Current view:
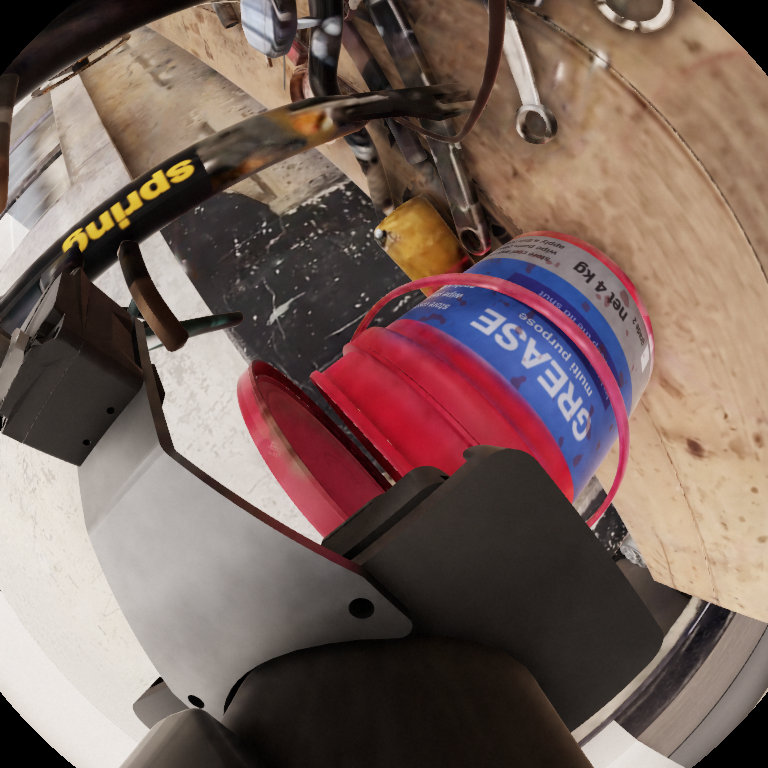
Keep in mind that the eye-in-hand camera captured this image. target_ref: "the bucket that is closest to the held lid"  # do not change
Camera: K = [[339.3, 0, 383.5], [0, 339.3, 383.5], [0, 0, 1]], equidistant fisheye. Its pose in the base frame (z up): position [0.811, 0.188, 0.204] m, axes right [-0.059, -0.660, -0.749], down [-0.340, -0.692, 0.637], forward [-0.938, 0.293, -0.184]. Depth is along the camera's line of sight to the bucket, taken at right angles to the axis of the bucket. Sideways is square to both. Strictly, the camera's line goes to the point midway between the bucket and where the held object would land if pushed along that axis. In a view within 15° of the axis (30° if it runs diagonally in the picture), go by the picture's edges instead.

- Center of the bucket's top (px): (405, 488)
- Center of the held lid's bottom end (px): (364, 476)
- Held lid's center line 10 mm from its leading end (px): (353, 485)
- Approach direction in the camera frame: [0.75, -0.64, 0.18]
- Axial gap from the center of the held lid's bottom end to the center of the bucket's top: 15.2 mm
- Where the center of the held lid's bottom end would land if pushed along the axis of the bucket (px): (380, 461)

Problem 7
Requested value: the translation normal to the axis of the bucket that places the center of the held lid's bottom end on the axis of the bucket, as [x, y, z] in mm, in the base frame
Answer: [-7.5, -24.7, 0.0]

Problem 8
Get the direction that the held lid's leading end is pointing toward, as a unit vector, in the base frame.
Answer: [0.10, -0.01, -0.99]

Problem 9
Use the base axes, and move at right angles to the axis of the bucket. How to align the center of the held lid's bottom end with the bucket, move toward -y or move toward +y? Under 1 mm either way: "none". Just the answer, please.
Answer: -y

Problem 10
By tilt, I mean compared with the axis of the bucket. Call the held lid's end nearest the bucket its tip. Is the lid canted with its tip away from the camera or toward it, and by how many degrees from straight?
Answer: Tip toward the camera, 6°

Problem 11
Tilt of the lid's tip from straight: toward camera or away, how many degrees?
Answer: Toward, 6°

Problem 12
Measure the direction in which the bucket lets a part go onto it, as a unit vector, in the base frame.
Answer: [0.00, 0.00, -1.00]
